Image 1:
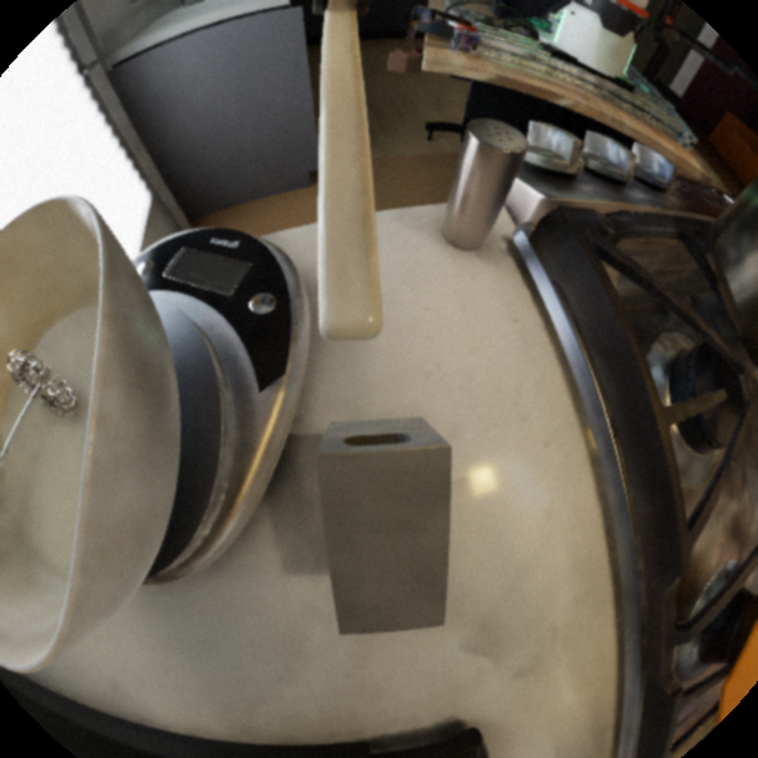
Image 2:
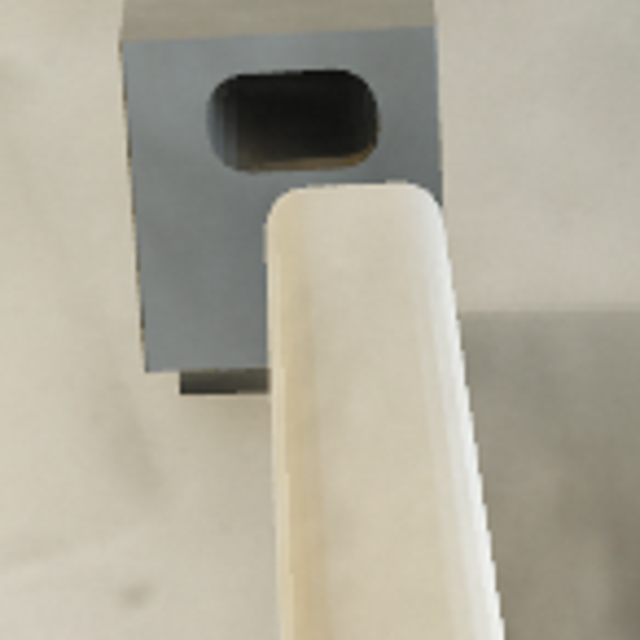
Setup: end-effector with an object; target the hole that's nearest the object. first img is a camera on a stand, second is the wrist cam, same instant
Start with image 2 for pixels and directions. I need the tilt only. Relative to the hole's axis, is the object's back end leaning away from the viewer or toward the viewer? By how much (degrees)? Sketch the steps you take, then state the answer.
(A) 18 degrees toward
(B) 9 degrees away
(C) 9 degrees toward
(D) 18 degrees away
Leading end at (352, 211)
50 mm back along its center line: (387, 573)
If it were straight, that would be at (374, 477)
The difference has a component of 101.3 px away from the viewer
At about 12.68 px/mm, that's 101.3 / 12.68 = 8.0 mm
Its back end leans asin(8.0 / 50) = 9° that way, so its leading end points toward the viewer
Final answer: B
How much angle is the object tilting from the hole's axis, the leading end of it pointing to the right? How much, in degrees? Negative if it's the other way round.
-1
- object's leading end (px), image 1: (351, 340)
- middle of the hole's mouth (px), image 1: (377, 439)
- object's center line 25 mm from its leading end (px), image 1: (347, 245)
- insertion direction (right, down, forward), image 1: [0.05, 1.00, 0.07]
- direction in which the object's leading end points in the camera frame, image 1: [0.07, 0.99, -0.09]
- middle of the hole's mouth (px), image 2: (292, 121)
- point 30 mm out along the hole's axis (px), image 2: (296, 242)
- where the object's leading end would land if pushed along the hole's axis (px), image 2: (344, 118)
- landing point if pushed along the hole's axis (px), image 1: (357, 440)
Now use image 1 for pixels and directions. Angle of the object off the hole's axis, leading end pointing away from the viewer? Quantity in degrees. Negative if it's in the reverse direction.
-9
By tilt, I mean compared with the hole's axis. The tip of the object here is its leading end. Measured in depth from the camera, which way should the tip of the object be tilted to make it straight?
Away from the camera
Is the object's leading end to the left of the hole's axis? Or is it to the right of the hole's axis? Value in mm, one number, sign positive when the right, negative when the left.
-4.9
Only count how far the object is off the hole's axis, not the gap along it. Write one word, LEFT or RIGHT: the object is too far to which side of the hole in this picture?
LEFT
